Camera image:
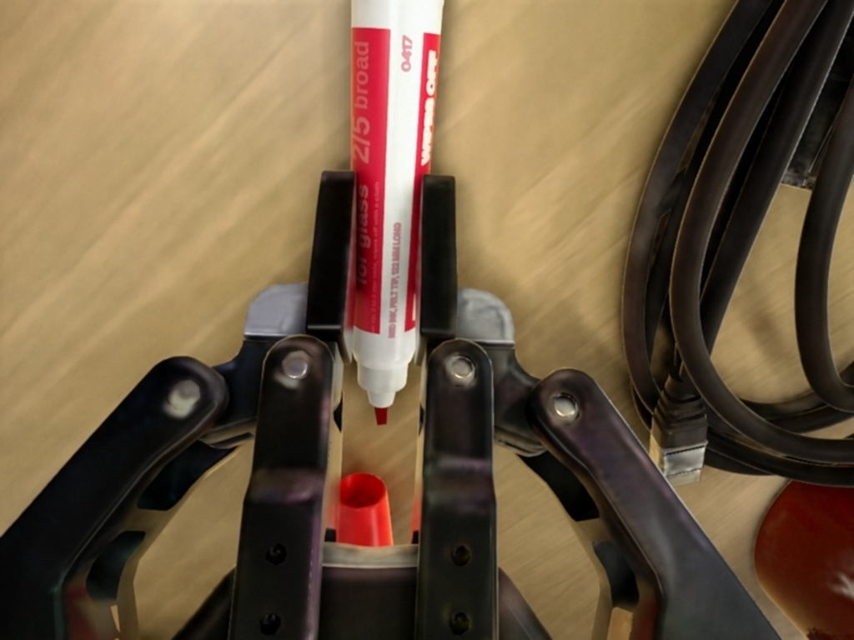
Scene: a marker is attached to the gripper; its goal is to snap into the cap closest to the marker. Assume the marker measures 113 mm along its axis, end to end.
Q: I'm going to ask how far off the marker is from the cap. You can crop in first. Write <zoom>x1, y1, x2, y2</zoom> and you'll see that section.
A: <zoom>290, 300, 520, 530</zoom>
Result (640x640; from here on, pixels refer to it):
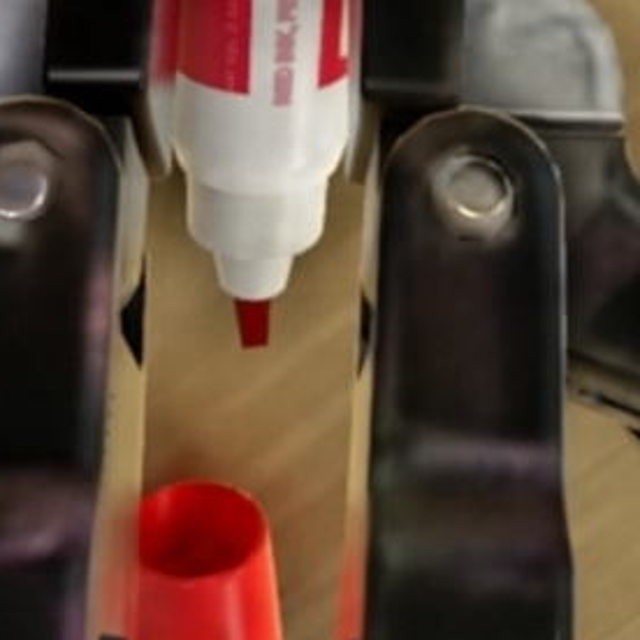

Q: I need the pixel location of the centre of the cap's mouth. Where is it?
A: (194, 530)

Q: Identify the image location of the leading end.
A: (252, 340)

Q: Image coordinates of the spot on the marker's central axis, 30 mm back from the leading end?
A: (263, 67)

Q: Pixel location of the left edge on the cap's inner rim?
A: (126, 535)

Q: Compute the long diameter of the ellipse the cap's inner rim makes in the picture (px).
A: 134 px

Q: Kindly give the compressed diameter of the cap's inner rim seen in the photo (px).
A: 91 px

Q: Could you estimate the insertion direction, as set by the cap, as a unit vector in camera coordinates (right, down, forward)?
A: [-0.01, 0.91, 0.42]

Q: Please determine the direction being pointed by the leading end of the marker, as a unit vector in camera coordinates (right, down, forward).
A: [-0.07, 0.90, 0.43]

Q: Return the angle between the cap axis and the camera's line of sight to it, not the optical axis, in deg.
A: 48°

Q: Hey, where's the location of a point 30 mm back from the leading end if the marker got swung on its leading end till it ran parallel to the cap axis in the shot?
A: (242, 65)

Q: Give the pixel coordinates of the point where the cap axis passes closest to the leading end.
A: (183, 343)

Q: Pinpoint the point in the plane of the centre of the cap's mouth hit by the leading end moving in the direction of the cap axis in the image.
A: (259, 526)

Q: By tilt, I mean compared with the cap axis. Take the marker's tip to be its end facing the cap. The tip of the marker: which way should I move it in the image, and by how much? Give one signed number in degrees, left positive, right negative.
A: -3°

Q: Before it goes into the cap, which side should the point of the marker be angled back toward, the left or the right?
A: It should be angled back toward the right.

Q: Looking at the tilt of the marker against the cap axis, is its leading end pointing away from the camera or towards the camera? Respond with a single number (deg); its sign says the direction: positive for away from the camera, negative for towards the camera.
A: 1

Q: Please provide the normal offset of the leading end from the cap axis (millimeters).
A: 7 mm
